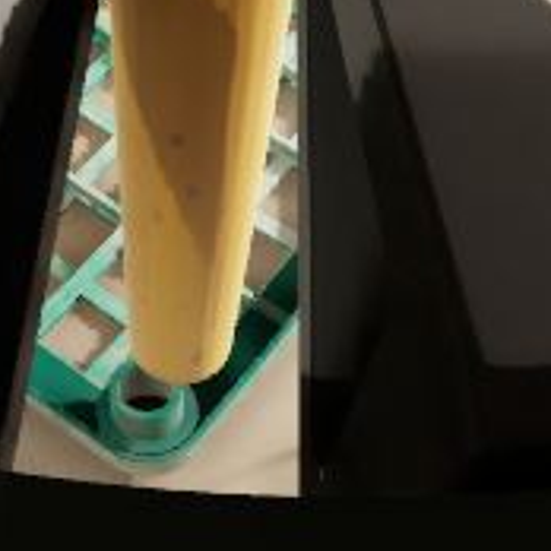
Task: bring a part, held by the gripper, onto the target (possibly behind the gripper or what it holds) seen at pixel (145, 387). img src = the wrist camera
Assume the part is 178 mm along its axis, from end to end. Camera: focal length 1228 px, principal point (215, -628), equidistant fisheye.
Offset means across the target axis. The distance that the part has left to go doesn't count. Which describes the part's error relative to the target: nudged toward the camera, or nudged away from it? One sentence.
It's nudged away from the camera.

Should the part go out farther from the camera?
No

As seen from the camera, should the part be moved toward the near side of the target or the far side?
near

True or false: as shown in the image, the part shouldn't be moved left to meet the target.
False
